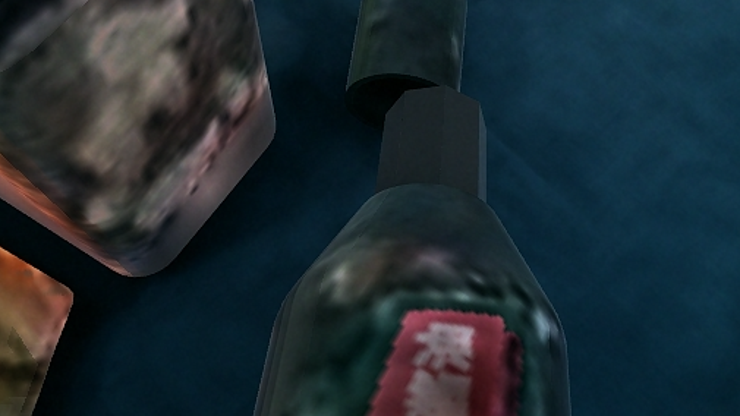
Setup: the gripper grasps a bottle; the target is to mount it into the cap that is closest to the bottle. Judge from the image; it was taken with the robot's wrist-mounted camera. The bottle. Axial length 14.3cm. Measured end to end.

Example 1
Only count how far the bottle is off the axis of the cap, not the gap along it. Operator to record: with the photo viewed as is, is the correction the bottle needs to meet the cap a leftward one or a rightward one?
Leftward
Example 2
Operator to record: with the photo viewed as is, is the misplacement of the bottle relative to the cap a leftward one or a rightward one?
Rightward
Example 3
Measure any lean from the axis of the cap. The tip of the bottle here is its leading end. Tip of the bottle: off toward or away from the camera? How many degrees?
Away, 13°
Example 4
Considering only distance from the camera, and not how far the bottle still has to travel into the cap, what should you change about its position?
Move it farther from the camera
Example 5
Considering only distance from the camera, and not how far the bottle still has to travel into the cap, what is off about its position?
It is too close to the camera
